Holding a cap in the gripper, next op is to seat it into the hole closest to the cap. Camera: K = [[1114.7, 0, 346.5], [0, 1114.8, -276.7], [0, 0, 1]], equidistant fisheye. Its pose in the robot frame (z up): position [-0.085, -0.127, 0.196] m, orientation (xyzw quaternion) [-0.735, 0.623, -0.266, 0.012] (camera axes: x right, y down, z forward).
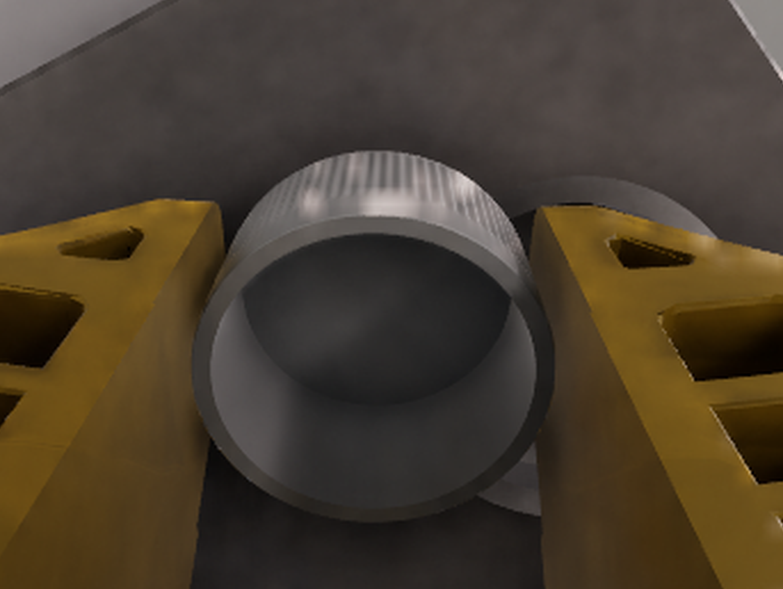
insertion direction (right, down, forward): [0.10, 0.41, 0.90]
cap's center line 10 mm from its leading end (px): (375, 328)
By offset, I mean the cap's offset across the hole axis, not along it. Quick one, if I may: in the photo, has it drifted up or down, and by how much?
Up, 7.6 mm
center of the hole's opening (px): (575, 350)
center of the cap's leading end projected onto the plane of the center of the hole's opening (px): (382, 280)
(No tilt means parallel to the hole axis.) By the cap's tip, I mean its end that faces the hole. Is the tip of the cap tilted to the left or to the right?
The tip is tilted to the left.
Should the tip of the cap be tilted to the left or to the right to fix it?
The tip should be tilted to the right.
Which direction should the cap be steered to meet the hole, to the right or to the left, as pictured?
It should be steered to the right.
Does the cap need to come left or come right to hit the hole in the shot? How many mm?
Right, 18.5 mm
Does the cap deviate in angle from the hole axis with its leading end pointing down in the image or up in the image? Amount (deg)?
18 degrees up
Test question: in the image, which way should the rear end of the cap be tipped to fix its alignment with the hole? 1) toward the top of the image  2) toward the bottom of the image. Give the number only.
1
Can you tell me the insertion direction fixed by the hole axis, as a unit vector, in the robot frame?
[0.00, -0.47, -0.88]
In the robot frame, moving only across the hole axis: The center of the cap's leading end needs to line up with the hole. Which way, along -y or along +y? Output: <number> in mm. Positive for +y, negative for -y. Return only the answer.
-16.8
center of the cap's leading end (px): (377, 285)
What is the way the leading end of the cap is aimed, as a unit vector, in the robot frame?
[0.30, -0.38, -0.88]
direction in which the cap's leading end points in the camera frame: [0.04, 0.12, 0.99]
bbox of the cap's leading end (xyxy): [229, 147, 525, 410]
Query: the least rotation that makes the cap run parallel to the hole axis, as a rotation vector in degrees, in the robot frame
[-5, 15, -8]
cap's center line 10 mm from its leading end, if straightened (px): (367, 294)
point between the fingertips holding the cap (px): (377, 256)
